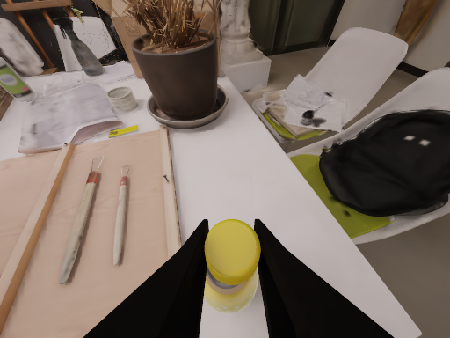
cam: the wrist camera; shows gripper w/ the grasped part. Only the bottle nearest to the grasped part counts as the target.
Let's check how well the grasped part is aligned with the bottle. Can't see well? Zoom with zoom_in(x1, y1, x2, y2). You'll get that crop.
zoom_in(180, 190, 280, 290)
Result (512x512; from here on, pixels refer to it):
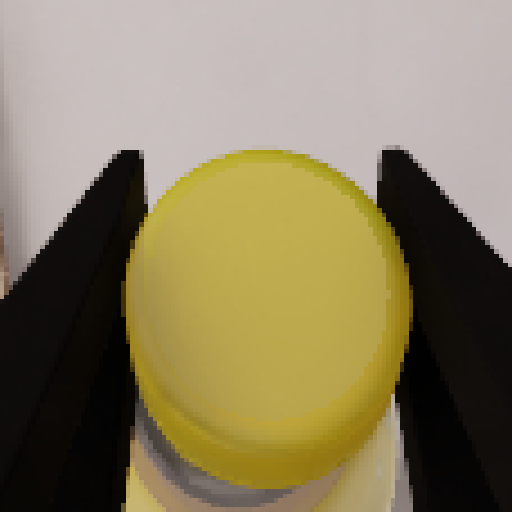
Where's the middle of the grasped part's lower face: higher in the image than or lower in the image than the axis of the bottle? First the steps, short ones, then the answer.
Lower end at (265, 329), bottle at (236, 365)
Gap along the axis ≈ 3.2 mm
Pushed straight on, it lands at (264, 334)
Its miss has a component of 31.7 px up in the image
Scale that way ≈ 9.46 px/mm
Offset = 31.7 / 9.46 = 3.4 mm
Answer: Higher
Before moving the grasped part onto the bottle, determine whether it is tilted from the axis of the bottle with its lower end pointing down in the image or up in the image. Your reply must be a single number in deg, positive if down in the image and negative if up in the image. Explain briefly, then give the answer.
Lower end at (265, 329)
10 mm back along its center line: (266, 302)
If it were straight, that would be at (266, 311)
The difference has a component of 8.7 px up in the image
At about 10.14 px/mm, that's 8.7 / 10.14 = 0.9 mm
Its top leans asin(0.9 / 10) = 5° that way, so its lower end points down in the image
Answer: 5
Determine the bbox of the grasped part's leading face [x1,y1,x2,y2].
[133, 198, 398, 490]
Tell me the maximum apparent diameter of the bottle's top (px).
249 px
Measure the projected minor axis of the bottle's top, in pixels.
214 px
